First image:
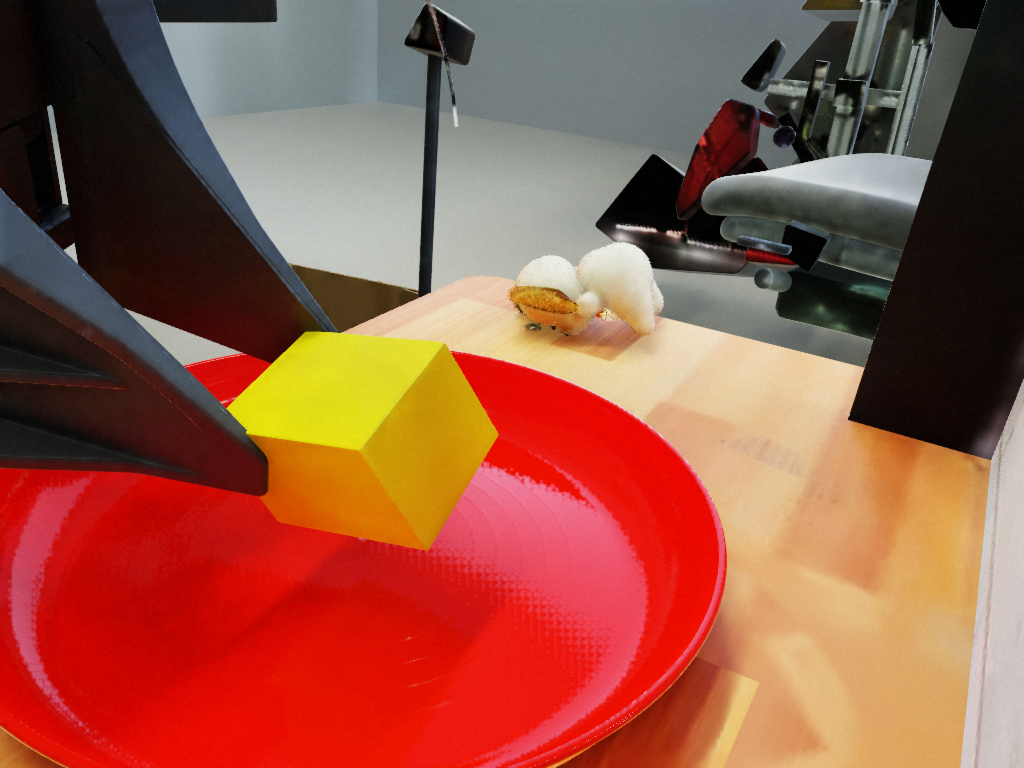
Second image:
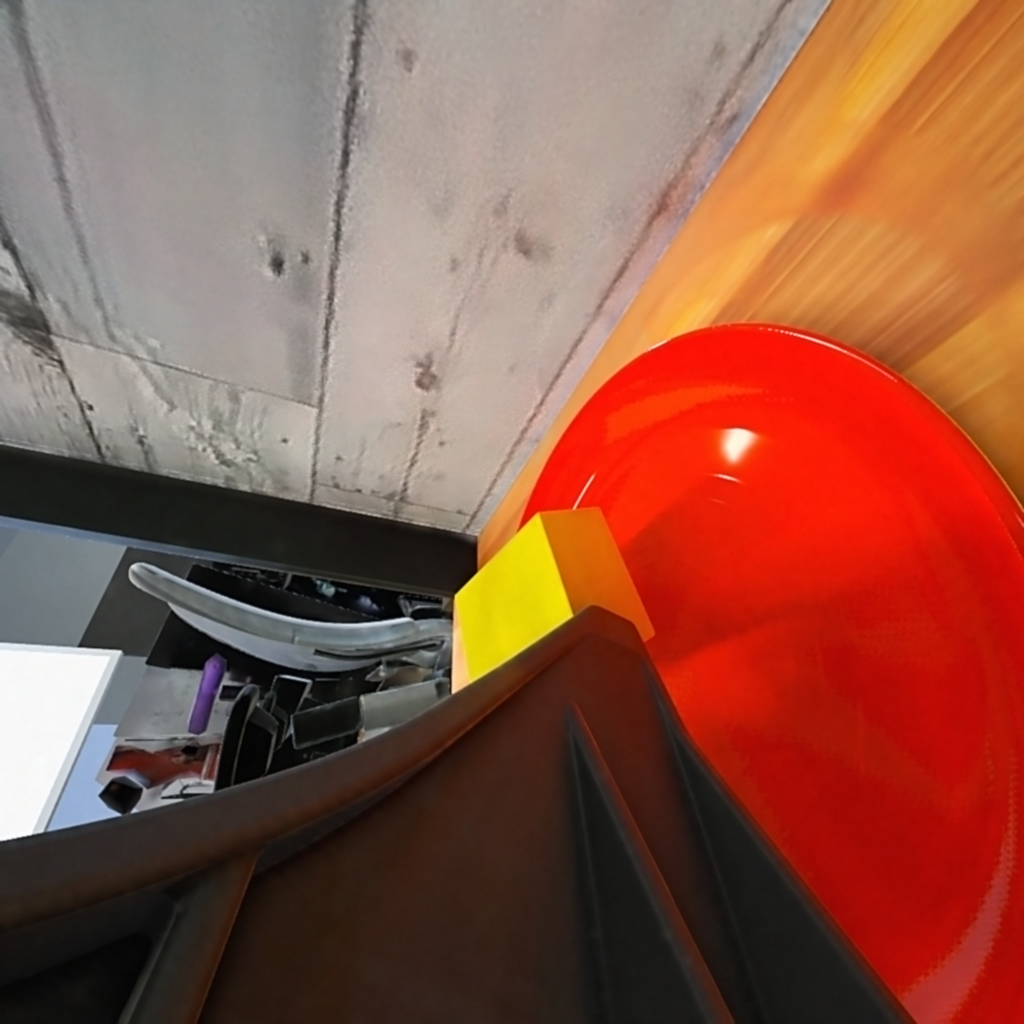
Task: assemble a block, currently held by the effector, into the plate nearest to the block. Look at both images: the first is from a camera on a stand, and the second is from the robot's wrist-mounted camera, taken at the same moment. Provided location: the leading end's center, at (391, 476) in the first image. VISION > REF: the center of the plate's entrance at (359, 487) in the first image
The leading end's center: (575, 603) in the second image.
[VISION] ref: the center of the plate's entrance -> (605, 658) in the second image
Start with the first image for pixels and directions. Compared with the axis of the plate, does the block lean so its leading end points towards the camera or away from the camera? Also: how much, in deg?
Away, 7 degrees
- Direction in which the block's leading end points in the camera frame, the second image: [0.79, 0.21, 0.57]
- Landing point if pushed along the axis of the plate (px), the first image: (391, 514)
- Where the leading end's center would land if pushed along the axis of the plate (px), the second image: (607, 607)
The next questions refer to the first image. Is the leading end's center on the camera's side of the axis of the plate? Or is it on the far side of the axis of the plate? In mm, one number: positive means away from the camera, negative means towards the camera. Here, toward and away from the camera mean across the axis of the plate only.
-12.0
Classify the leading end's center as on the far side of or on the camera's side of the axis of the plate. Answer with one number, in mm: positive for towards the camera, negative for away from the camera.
12.0
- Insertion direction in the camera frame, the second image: [0.92, 0.18, 0.34]
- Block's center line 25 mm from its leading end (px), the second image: (504, 593)
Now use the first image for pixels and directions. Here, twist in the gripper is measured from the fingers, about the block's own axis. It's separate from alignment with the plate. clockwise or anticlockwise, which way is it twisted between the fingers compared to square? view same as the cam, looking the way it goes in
clockwise
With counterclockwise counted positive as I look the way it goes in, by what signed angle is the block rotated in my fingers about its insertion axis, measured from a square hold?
-6°
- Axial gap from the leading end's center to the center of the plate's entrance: 10.5 mm
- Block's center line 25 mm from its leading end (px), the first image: (366, 391)
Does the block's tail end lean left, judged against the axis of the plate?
Yes
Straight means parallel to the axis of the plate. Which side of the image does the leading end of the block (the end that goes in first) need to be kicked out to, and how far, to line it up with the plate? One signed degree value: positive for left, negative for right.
14°
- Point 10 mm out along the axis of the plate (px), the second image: (574, 656)
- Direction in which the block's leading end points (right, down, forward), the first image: [0.15, 0.82, 0.56]
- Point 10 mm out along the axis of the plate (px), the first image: (359, 453)
